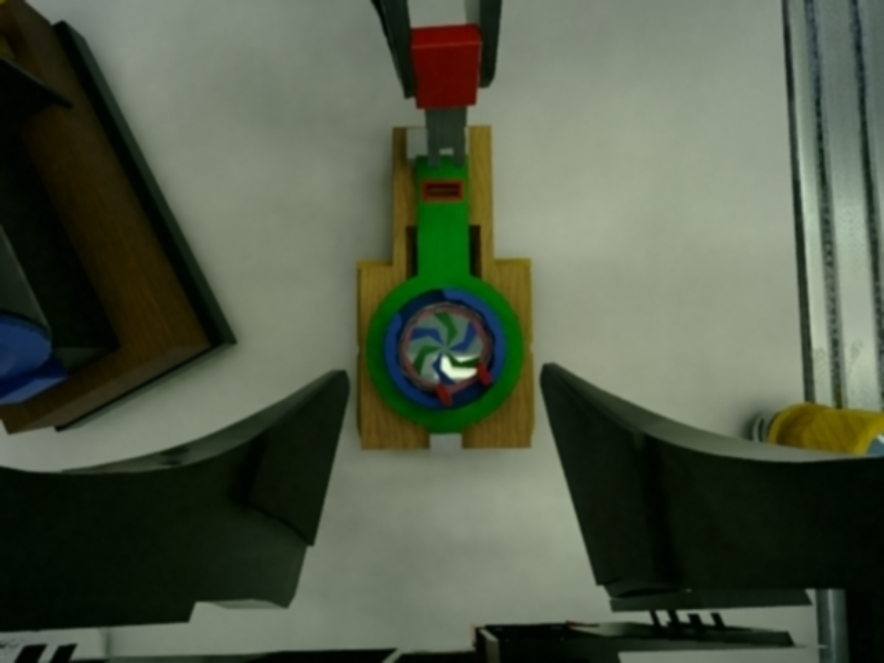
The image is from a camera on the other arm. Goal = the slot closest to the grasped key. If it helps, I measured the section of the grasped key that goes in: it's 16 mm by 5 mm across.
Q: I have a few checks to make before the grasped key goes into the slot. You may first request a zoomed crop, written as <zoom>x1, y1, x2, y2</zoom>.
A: <zoom>300, 0, 590, 290</zoom>
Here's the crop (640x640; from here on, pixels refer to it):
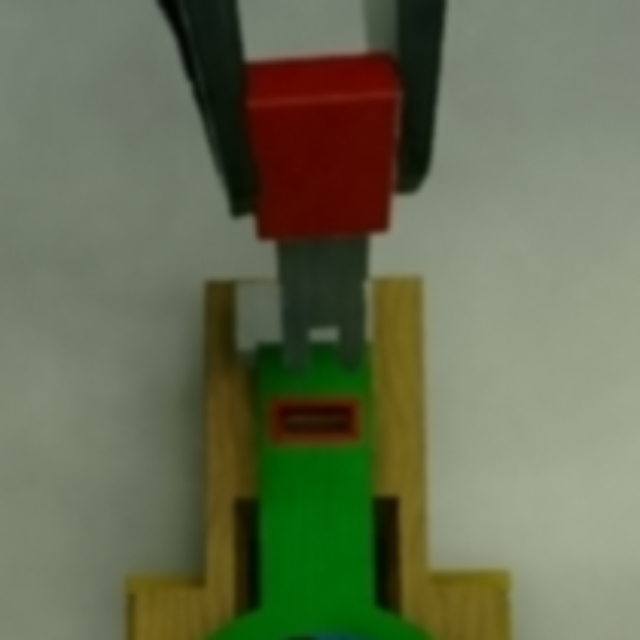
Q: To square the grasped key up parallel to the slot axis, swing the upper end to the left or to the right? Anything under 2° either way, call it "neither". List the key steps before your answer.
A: Lower end at (324,370)
50 mm back along its center line: (320,92)
If it were straight, that would be at (324,179)
The difference has a component of 3.5 px to the left
At about 7.12 px/mm, that's 3.5 / 7.12 = 0.5 mm
Its upper end leans asin(0.5 / 50) = 1° that way, so its lower end points to the right
So: neither
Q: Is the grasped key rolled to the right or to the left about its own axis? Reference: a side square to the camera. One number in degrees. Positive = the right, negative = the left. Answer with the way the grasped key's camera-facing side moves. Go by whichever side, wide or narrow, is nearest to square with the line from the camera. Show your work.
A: Across its lower end, its midline runs from (289,373) to (359,368)
Square to the camera, that would run from (288,371) to (359,369)
So it's rolled about 3° to the right
So: 3
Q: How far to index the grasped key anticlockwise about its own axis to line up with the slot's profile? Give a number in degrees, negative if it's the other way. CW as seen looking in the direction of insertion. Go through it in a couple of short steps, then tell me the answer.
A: Across its lower end, its midline runs from (289,373) to (359,368)
Matched to the slot, that would run from (288,371) to (359,369)
So it's rolled about 3° anticlockwise
So: -3
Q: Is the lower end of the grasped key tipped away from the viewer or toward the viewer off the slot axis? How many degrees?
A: 17° toward
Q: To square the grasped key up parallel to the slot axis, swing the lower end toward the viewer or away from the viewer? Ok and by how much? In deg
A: 17° away
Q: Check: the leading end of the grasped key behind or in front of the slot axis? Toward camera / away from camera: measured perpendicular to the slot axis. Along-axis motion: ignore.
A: In front
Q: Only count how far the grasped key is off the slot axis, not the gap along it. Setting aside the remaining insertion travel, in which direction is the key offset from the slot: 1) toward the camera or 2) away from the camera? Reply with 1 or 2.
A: 1
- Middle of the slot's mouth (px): (315,420)
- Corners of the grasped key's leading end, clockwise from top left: (288,366), (358,362), (359,374), (289,379)
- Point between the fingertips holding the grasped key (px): (328,153)
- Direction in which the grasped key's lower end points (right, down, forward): [0.02, 0.34, 0.94]
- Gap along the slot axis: 31.5 mm
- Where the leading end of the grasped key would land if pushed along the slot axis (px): (323,438)
